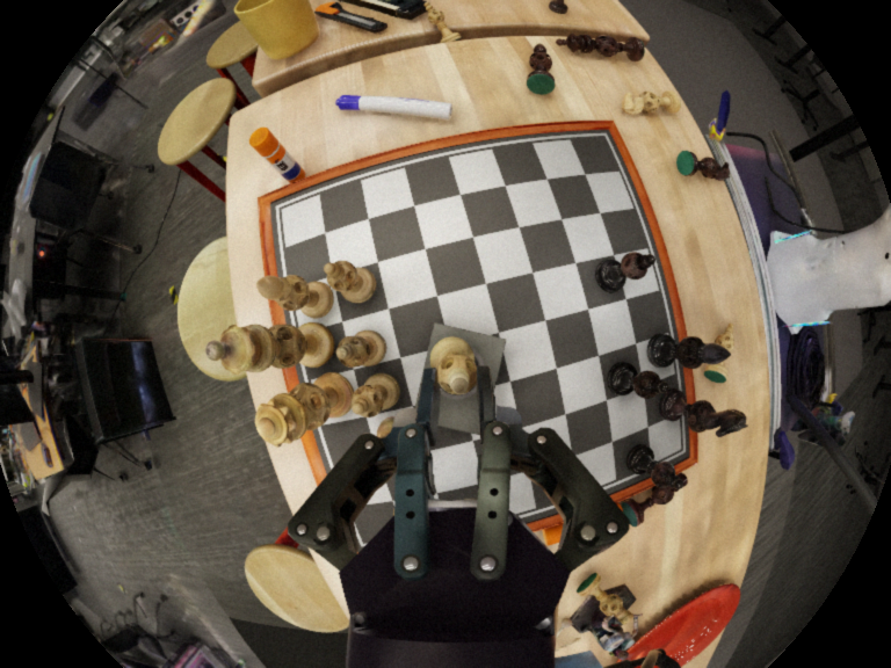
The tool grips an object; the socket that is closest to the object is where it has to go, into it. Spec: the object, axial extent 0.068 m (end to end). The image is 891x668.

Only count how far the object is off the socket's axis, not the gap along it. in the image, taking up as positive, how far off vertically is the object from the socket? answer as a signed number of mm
+10 mm

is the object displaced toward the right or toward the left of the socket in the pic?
toward the left

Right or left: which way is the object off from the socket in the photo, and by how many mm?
Left, 4 mm

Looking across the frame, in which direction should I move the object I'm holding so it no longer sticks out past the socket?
To the right.

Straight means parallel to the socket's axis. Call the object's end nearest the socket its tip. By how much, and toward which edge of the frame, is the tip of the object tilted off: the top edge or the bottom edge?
7.5° toward the top edge

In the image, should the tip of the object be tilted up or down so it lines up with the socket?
down

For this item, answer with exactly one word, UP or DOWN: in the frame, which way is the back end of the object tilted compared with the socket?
DOWN

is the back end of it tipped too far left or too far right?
right

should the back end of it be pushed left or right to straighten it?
left

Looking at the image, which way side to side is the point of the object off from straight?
Left
